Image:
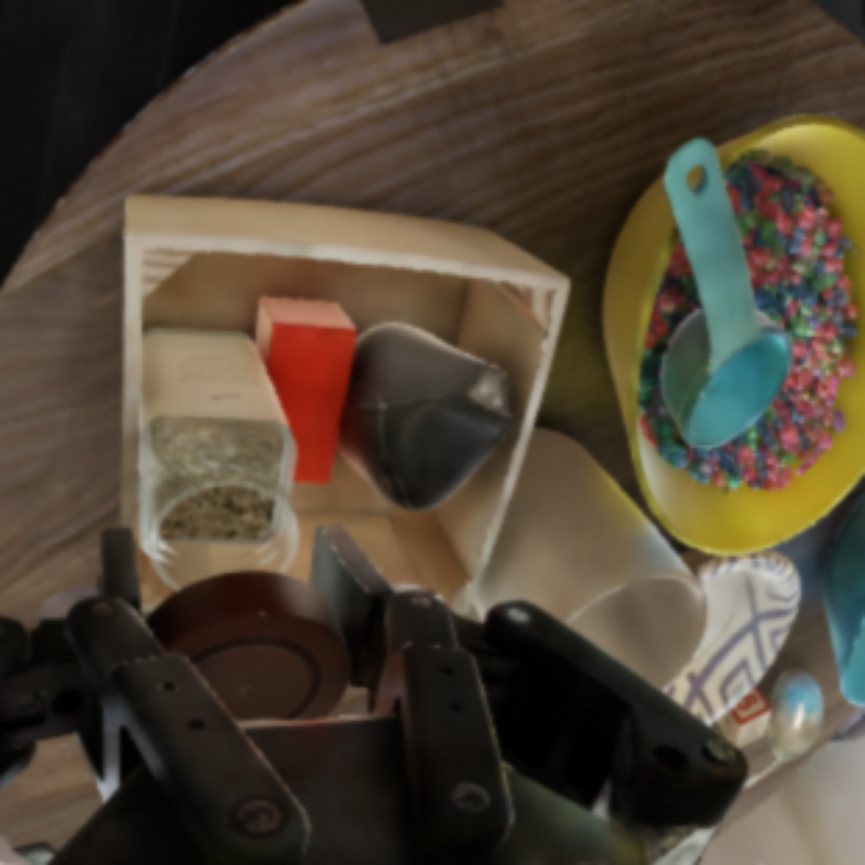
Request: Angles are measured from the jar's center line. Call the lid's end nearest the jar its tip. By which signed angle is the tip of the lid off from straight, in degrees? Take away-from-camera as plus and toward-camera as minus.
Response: -3°
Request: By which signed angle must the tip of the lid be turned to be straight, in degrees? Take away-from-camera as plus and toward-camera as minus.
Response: +3°
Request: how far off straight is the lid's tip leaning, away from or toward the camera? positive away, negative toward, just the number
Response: -3°
